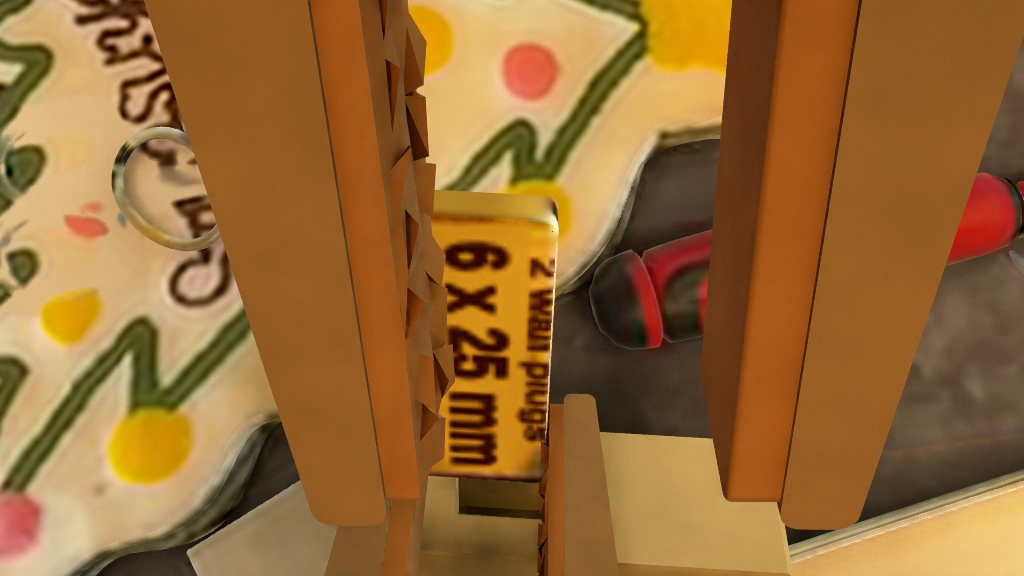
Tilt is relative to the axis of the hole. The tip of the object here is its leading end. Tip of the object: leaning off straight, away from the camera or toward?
Toward

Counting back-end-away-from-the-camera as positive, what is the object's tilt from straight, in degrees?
13 degrees

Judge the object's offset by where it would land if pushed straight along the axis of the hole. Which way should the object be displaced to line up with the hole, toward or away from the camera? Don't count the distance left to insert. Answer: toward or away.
away

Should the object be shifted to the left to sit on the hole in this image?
No

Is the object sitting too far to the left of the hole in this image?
Yes

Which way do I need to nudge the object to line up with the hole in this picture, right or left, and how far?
Right, 5.1 mm
